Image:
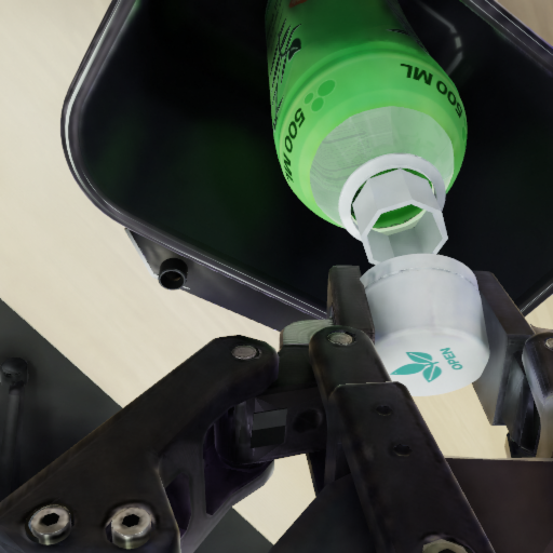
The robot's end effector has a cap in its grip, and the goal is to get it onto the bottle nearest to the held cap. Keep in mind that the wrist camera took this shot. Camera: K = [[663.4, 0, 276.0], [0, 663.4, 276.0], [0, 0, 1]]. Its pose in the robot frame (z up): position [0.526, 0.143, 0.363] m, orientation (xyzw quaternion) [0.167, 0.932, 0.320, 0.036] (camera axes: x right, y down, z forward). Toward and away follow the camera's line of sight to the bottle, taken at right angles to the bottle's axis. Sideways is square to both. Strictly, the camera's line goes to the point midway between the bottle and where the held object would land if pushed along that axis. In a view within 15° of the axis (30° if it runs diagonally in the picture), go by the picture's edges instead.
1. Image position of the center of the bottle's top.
[404, 237]
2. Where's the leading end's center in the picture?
[413, 292]
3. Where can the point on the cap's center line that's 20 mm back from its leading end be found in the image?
[422, 363]
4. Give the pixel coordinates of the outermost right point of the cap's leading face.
[476, 280]
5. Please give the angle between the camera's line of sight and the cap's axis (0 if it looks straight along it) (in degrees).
53 degrees
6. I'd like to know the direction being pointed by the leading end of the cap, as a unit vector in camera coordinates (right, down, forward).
[0.03, -0.78, 0.62]
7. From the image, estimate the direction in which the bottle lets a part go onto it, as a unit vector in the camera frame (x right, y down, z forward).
[-0.04, -0.61, 0.79]
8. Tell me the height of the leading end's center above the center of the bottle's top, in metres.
0.0272 m
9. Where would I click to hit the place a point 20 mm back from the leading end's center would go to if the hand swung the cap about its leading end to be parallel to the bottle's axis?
[432, 349]
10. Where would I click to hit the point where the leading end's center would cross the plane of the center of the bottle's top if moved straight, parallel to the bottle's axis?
[393, 230]
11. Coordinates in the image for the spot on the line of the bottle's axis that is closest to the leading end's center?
[425, 300]
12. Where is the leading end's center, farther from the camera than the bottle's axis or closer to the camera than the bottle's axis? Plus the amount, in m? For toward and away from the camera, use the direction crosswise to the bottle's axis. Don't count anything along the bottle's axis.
closer, 0.0037 m
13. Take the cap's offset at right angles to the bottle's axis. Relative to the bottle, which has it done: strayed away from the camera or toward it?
toward
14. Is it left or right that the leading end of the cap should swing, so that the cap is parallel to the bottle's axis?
left
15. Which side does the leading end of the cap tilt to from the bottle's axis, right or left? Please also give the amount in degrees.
right, 9 degrees
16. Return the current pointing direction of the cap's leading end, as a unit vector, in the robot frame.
[-0.15, -0.20, -0.97]
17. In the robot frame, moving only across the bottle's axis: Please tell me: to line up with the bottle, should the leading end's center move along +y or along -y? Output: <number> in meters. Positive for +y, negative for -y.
+0.0036
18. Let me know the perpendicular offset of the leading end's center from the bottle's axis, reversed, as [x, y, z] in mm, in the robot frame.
[-2.2, 3.6, 0.0]
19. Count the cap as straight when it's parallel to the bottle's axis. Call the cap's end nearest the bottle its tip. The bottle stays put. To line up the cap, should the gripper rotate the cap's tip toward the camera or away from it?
Rotate the tip 12° away from the camera.
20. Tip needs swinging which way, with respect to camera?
Away from the camera.
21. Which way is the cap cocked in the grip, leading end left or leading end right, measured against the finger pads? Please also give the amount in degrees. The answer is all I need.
0 degrees
